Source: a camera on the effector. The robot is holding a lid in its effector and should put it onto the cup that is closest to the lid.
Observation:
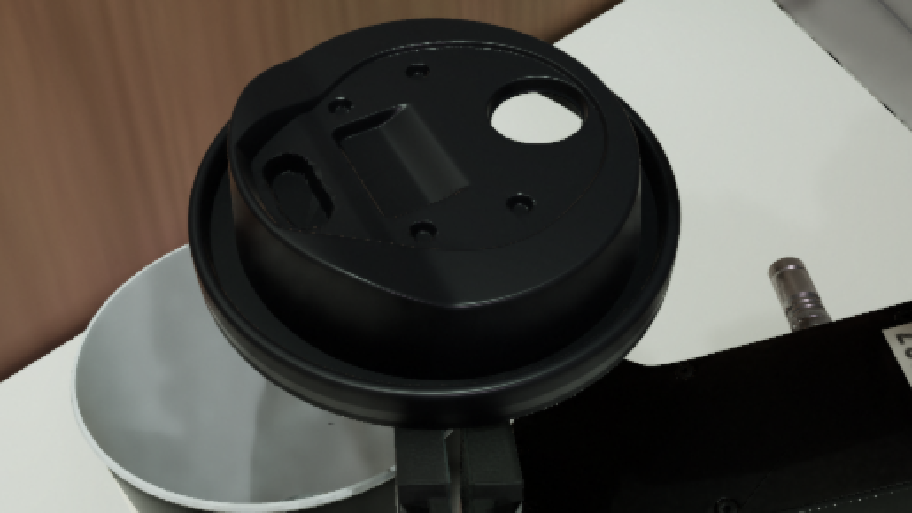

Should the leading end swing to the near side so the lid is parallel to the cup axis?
yes
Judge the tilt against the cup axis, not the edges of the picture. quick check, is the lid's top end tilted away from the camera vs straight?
no
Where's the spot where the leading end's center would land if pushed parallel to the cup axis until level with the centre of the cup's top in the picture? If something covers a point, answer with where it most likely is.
(435, 341)
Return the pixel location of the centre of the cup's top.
(279, 338)
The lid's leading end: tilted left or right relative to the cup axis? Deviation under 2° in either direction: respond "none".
none
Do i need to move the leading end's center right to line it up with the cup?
no
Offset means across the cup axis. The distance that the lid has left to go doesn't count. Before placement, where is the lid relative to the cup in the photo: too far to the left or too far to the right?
It's too far to the right.
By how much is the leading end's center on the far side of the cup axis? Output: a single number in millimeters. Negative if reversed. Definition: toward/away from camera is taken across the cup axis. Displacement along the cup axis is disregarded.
-6.1
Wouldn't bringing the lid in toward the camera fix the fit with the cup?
No
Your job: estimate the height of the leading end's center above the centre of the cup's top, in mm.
31.1
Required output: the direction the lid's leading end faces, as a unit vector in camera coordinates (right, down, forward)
[0.07, 0.68, 0.73]
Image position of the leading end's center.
(430, 219)
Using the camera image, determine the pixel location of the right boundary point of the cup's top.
(487, 316)
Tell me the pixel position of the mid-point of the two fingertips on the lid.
(450, 441)
